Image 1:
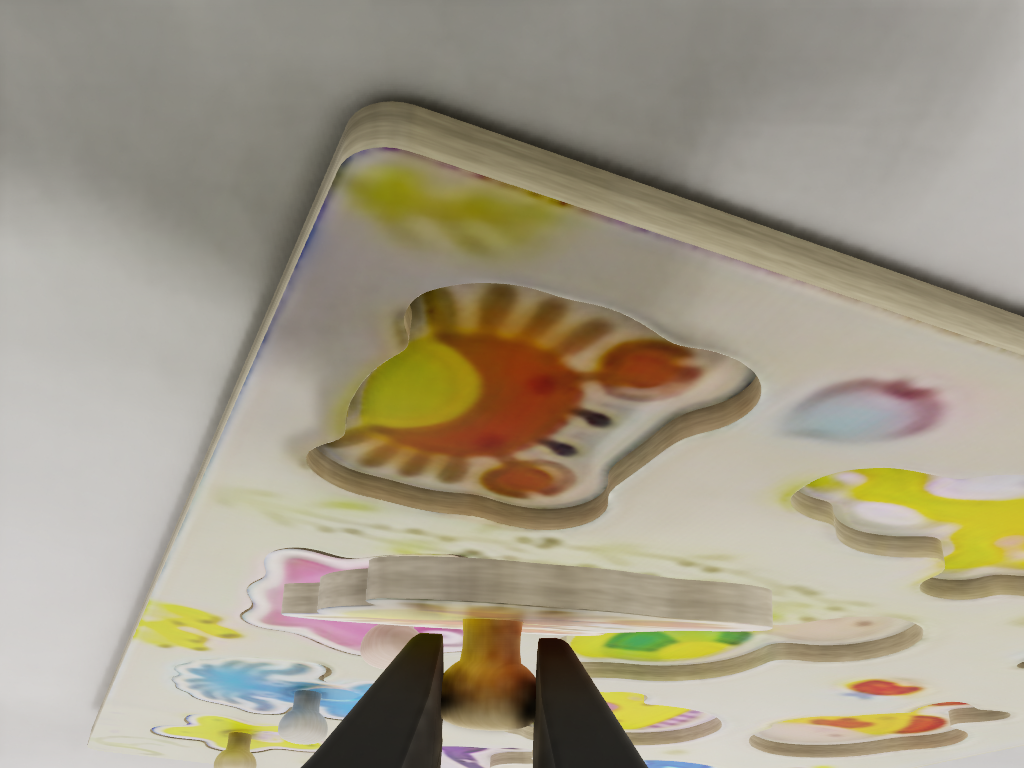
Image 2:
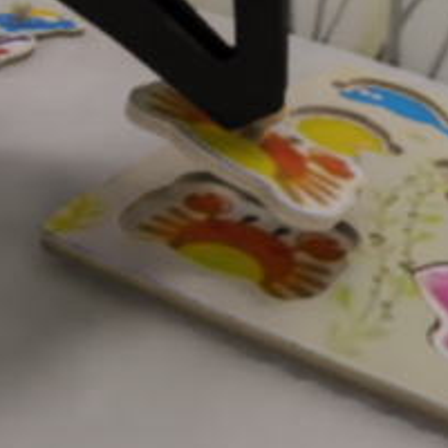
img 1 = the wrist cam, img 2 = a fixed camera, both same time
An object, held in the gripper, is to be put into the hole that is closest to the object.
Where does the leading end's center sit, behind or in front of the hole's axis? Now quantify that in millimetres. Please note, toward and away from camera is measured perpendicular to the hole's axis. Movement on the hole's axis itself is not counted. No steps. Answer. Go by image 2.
0 mm

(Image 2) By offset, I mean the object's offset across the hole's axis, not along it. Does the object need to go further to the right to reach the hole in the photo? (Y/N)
Y

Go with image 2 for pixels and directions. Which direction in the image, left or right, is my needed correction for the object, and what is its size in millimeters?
Right, 2 mm
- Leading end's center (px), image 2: (248, 149)
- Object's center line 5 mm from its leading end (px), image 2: (257, 131)
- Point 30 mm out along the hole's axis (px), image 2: (262, 117)
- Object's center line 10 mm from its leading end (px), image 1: (500, 678)
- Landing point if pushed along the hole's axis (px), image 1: (515, 426)
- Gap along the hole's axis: 21 mm
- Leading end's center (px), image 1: (505, 588)
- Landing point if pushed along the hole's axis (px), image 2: (235, 224)
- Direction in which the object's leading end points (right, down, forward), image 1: [0.05, -0.96, 0.28]
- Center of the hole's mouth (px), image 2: (242, 225)
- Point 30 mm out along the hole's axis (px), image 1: (503, 667)
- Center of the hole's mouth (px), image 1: (518, 433)

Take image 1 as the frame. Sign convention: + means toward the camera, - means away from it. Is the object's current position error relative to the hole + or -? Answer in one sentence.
The error is +.

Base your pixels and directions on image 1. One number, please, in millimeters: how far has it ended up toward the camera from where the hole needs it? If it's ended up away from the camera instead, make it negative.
+2 mm
